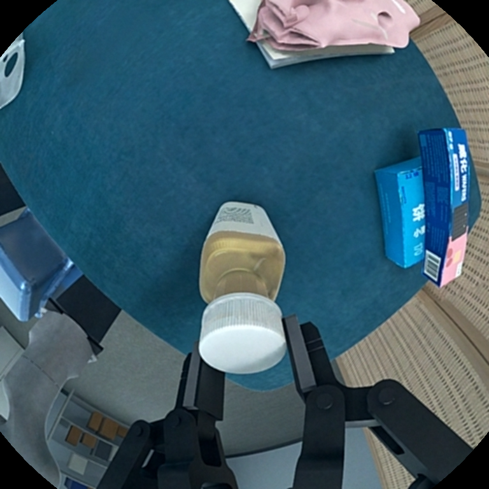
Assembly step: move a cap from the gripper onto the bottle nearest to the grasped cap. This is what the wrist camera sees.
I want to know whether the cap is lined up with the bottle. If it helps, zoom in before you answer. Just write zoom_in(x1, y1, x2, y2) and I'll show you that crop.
zoom_in(170, 240, 330, 400)
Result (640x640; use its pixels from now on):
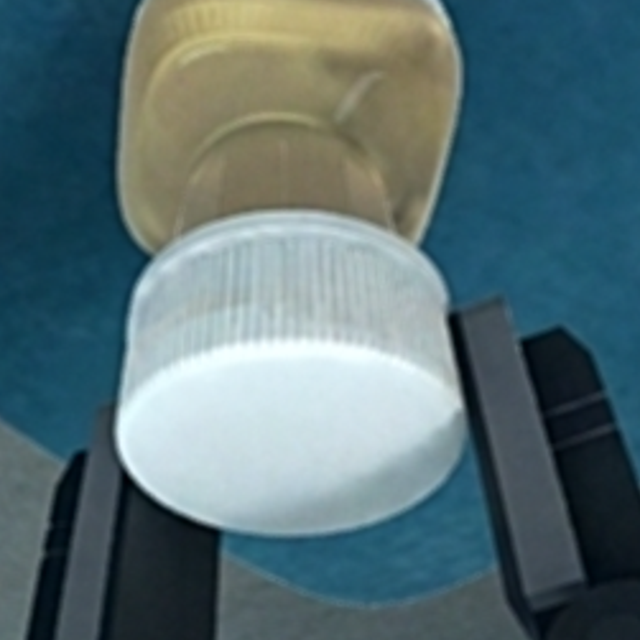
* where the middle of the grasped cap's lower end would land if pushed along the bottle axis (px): (288, 268)
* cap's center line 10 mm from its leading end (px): (291, 396)
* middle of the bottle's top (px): (286, 303)
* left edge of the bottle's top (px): (164, 303)
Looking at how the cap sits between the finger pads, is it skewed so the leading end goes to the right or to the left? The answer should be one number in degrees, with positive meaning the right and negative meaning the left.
0
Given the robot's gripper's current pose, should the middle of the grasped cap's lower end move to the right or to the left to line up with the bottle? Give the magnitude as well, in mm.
0.4 mm left
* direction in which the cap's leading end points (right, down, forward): [-0.02, -0.44, 0.90]
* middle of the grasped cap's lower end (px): (290, 331)
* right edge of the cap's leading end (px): (450, 325)
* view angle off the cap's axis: 47°
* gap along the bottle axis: 11.9 mm
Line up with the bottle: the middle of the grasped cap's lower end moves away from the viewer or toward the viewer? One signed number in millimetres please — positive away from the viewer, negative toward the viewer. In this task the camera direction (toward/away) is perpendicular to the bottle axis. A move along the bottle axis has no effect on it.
6.0
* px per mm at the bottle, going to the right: 7.5
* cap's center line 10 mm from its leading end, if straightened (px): (291, 392)
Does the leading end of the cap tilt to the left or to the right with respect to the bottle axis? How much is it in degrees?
0°
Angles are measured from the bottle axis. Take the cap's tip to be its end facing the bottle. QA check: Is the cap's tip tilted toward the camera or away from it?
The tip is tilted 4° toward the camera.
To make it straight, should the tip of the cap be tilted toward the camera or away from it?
The tip should be tilted 4° away from the camera.
